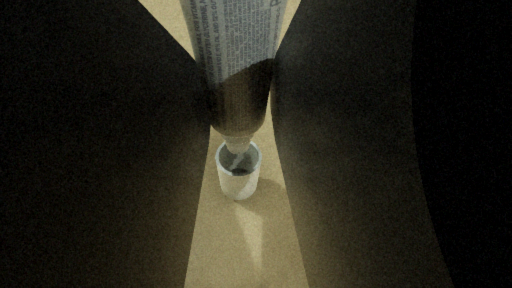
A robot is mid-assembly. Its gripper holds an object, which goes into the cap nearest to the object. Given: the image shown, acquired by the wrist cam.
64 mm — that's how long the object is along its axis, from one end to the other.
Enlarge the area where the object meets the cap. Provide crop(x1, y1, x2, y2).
crop(140, 40, 310, 210)
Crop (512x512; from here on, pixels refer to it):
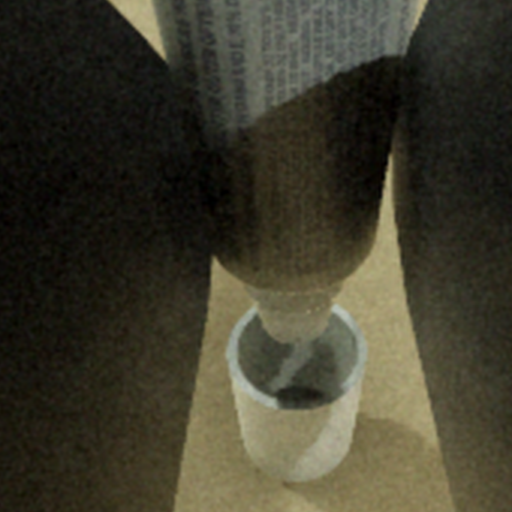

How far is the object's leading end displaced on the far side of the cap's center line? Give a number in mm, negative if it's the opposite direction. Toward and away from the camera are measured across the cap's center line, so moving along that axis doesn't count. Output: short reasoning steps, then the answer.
Lower end at (295, 320), cap at (297, 349)
Gap along the axis ≈ 2.9 mm
Pushed straight in, it lands at (294, 335)
Its miss has a component of 14.0 px away from the camera
Scale that way ≈ 7.69 px/mm
Offset = 14.0 / 7.69 = 1.8 mm
Answer: 1.8

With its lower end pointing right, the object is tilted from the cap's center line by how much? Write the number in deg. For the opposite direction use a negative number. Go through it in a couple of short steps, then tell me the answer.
Lower end at (295, 320)
30 mm back along its center line: (291, 110)
If it were straight, that would be at (296, 103)
The difference has a component of 5.2 px left
At about 12.67 px/mm, that's 5.2 / 12.67 = 0.4 mm
Its rear end leans asin(0.4 / 30) = 1° that way, so its lower end points right
Answer: 1

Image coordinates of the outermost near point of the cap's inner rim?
(296, 402)

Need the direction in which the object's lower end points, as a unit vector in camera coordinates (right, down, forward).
[-0.04, 0.56, 0.83]

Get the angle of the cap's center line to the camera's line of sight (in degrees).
33 degrees
